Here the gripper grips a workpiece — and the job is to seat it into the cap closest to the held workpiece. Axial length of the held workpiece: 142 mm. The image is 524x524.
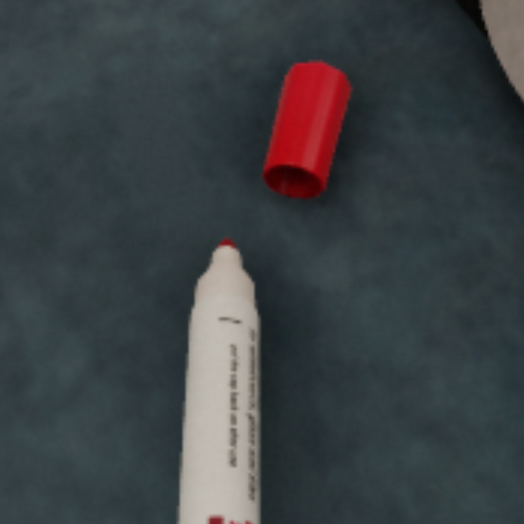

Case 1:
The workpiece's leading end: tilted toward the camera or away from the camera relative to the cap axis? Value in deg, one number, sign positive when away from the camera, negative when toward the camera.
23
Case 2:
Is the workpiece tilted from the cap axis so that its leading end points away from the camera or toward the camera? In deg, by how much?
away, 23°
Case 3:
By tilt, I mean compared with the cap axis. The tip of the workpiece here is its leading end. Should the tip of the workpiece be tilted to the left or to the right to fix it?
The tip should be tilted to the right.
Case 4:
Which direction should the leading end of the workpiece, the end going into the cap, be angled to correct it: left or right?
right
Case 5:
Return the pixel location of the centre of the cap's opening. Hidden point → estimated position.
[293, 181]
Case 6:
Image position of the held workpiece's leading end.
[226, 240]
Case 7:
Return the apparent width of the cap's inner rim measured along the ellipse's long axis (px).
56 px
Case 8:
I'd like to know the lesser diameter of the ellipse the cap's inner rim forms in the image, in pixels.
29 px
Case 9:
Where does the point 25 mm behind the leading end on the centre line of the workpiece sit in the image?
[224, 314]
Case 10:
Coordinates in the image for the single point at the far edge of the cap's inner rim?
[289, 195]
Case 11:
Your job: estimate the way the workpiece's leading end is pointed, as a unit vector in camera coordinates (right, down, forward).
[0.01, -0.82, 0.58]
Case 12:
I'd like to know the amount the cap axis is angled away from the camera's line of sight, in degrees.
58°
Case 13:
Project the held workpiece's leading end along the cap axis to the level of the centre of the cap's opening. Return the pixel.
[245, 174]
